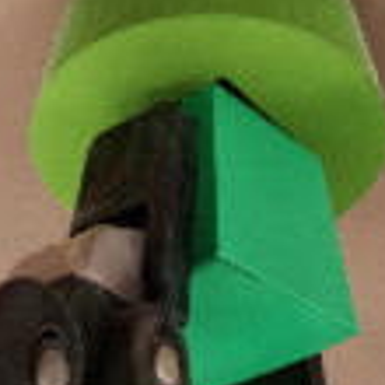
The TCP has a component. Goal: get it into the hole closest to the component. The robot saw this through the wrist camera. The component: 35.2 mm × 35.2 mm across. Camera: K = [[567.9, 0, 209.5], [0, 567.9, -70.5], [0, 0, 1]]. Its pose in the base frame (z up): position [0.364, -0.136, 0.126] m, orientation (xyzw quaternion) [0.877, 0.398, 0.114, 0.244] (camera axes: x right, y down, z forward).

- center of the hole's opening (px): (210,155)
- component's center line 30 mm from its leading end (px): (215,304)
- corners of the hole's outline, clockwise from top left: (98,148), (223,75), (320,162), (199,221)
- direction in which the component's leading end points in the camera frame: [-0.03, -0.51, 0.86]
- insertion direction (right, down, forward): [-0.01, -0.52, 0.85]
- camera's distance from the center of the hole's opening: 14.0 cm
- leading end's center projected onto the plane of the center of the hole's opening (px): (210,150)
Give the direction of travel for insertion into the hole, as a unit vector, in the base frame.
[0.00, 0.00, -1.00]
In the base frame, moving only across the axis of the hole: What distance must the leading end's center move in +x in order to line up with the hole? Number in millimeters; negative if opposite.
+1.2
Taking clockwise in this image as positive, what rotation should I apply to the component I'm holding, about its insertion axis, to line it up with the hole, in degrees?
+5°
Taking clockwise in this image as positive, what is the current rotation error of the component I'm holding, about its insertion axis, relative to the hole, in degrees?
-5°
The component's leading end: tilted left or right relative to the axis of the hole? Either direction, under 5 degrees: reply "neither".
neither
